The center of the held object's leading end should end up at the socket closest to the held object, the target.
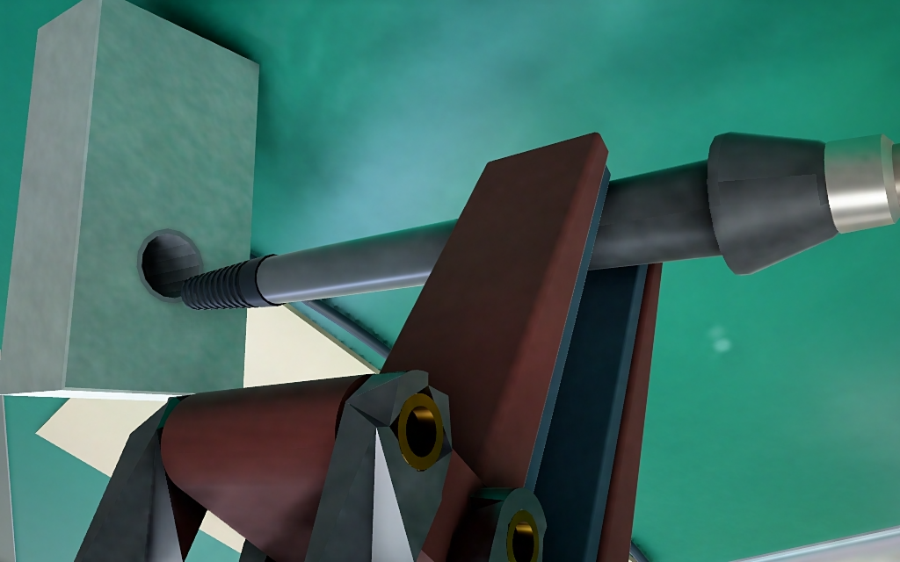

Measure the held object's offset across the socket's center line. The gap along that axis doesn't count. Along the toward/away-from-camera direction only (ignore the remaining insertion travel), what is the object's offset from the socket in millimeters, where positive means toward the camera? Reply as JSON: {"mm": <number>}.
{"mm": 5.4}
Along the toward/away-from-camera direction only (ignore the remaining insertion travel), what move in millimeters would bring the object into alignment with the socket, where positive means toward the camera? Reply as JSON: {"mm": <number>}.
{"mm": -5.4}
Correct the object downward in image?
No
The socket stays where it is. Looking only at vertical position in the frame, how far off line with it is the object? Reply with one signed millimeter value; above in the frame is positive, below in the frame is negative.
-8.2 mm
